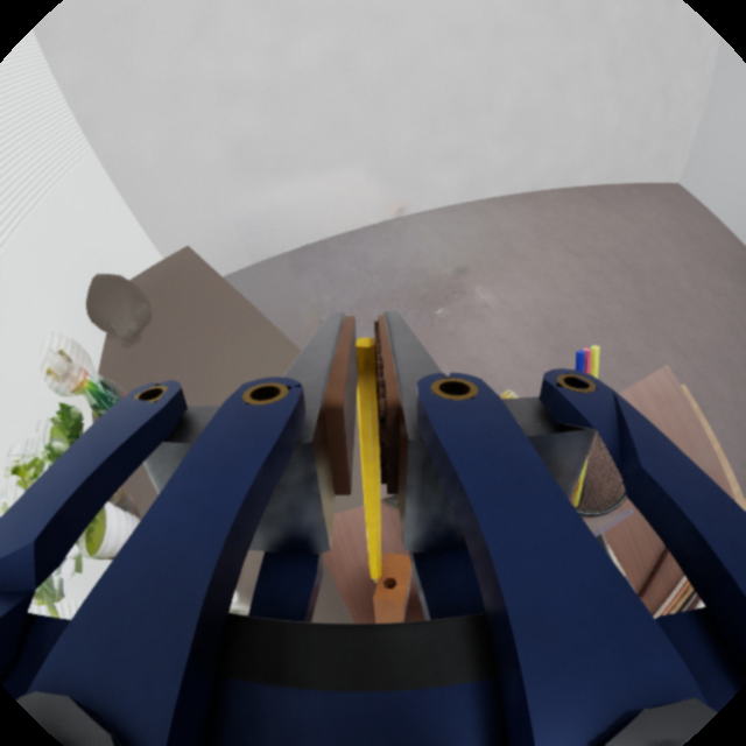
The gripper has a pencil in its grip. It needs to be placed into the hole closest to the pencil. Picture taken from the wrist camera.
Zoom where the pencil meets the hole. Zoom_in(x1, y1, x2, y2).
zoom_in(320, 510, 440, 630)
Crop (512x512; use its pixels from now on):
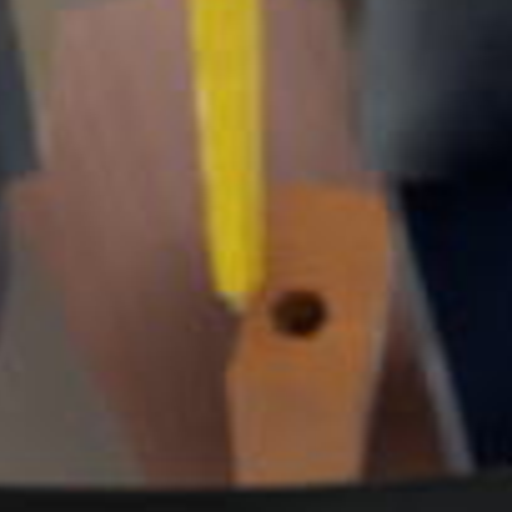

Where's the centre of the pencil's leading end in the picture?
[238, 307]

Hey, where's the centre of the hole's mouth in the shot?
[299, 313]

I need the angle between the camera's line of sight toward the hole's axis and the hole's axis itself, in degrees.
28 degrees

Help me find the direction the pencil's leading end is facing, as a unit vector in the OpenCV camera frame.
[0.03, 0.86, 0.51]

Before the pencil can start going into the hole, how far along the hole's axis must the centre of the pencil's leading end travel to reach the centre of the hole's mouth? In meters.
0.002 m

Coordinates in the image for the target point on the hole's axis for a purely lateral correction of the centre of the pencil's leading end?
[299, 307]

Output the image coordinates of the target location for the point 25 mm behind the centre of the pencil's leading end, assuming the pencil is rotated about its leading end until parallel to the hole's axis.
[232, 226]

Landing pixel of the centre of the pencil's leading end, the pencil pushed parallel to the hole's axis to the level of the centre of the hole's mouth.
[239, 313]

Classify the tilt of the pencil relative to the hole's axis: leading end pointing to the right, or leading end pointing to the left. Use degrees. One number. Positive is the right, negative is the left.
-1

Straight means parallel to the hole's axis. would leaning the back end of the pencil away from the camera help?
yes

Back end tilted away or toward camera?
toward

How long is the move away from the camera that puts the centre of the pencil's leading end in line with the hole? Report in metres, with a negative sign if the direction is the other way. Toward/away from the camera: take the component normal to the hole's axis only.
0.000

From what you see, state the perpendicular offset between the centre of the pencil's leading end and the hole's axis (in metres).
0.009 m
